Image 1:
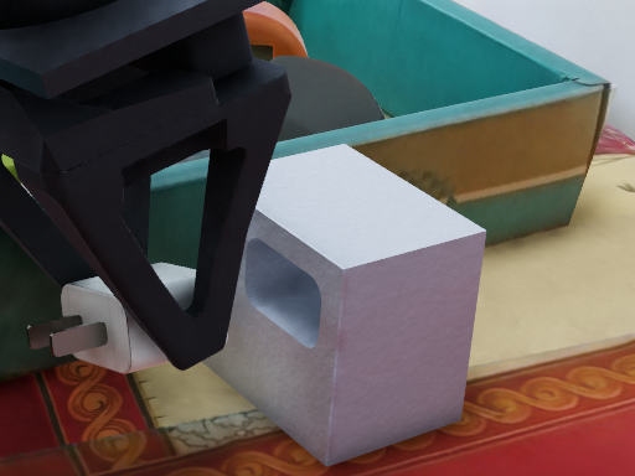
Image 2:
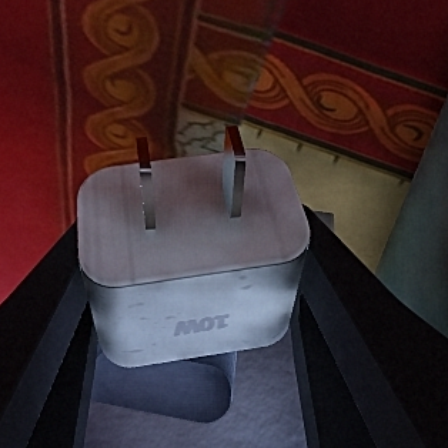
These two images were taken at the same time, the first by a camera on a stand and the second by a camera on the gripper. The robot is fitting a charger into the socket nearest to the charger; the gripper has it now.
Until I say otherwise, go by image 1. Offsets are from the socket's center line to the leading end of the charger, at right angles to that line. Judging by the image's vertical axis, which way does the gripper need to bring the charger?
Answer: Down
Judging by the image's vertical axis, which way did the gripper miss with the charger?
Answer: Up
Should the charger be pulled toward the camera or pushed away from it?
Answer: pulled
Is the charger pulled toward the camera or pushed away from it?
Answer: pushed
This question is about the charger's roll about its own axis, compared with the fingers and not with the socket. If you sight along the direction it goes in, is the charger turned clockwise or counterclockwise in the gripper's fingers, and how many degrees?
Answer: Counterclockwise, 9 degrees
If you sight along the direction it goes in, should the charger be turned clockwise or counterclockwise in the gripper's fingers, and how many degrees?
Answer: Clockwise, 9 degrees
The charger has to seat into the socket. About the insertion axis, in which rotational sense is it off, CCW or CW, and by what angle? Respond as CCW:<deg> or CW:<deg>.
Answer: CCW:18
